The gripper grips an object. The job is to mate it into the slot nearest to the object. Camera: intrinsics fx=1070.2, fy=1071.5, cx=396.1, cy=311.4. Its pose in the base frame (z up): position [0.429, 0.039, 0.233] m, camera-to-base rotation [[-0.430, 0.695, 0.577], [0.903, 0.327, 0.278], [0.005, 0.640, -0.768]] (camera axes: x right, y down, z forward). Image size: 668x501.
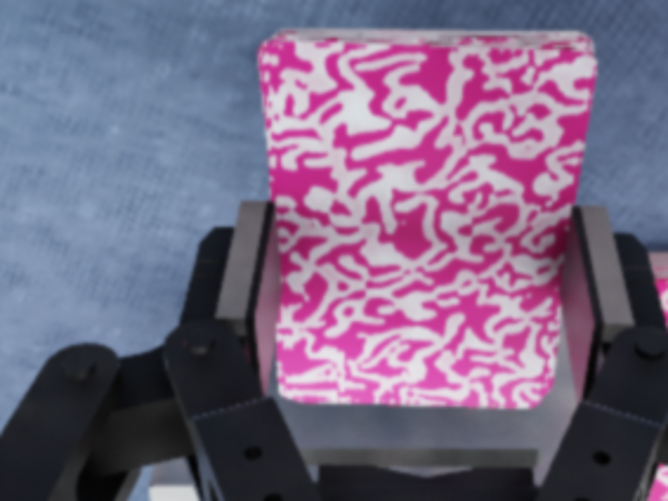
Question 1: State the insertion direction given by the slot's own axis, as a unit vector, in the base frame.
[0.91, 0.41, 0.00]
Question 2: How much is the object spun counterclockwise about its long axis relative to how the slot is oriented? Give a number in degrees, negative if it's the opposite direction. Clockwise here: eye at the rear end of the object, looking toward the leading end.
-1
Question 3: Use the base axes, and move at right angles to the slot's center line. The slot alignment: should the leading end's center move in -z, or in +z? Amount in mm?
0.5 mm -z
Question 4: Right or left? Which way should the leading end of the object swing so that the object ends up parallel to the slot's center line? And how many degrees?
1° left
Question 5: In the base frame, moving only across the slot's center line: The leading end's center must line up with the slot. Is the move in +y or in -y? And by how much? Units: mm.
0.2 mm +y
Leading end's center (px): (416, 400)
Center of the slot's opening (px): (414, 457)
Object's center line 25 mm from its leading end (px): (418, 315)
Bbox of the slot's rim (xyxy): [283, 448, 543, 467]
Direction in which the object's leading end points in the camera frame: [-0.01, 0.76, 0.65]
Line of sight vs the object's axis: 45°
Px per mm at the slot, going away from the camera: 3.1
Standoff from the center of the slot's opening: 19.7 mm
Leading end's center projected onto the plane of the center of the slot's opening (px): (414, 459)
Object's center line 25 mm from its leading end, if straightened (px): (419, 315)
